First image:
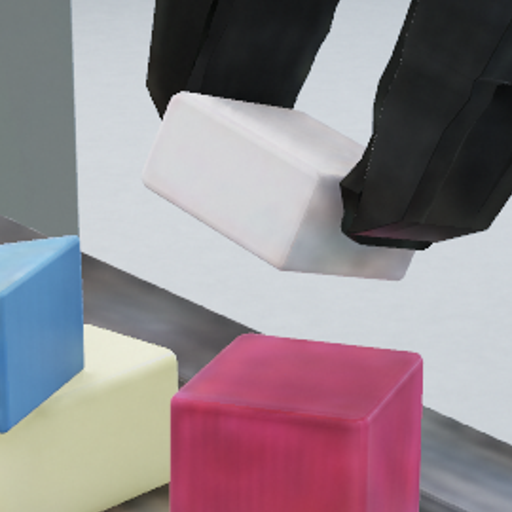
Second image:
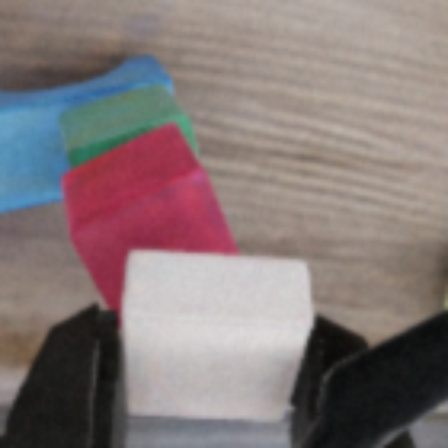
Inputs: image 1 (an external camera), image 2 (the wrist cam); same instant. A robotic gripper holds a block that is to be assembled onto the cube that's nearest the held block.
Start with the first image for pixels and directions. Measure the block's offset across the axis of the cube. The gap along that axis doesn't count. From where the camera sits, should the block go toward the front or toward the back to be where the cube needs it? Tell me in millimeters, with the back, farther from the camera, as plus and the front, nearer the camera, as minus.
-2.9 mm
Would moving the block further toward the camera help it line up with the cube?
Yes
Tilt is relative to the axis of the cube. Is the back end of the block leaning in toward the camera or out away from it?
away
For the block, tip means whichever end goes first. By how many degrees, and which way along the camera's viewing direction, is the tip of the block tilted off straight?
4° toward the camera
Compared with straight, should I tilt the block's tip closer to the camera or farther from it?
Farther from the camera.
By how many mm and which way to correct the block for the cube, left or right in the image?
3.9 mm right
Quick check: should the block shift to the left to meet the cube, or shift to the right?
It should shift to the right.
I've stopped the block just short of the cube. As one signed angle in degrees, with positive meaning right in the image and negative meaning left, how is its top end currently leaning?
22°
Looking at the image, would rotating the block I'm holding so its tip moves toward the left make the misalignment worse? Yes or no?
Yes
